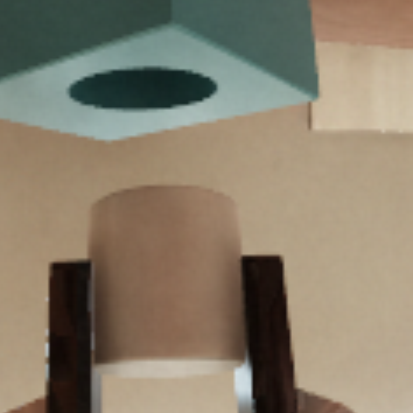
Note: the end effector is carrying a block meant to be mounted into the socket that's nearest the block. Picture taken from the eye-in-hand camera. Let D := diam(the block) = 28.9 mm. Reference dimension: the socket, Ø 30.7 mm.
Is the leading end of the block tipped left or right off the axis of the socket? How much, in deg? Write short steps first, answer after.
Leading end at (163, 212)
20 mm back along its center line: (167, 317)
If it were straight, that would be at (167, 318)
The difference has a component of 0.9 px left
At about 5.46 px/mm, that's 0.9 / 5.46 = 0.2 mm
Its tail end leans asin(0.2 / 20) = 1° that way, so its leading end points right
=> right, 1°
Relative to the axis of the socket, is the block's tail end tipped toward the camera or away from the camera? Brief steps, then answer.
If it were straight, the block would be seen about 85° from end-on
It's seen about 70° from end-on
Its tail end leans 85 - 70 = 15° toward the camera, so its leading end points away from the camera
=> toward
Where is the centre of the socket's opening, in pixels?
(143, 91)
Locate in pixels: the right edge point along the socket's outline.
(218, 88)
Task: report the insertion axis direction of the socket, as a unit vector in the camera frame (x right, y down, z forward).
[-0.04, -0.99, 0.15]
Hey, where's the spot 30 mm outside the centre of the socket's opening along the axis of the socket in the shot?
(148, 240)
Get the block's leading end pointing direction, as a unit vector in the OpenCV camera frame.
[-0.03, -0.92, 0.40]
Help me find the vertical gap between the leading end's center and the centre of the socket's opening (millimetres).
25.1 mm
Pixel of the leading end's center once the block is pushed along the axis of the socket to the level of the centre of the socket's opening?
(158, 85)
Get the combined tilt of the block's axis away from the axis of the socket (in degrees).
15°
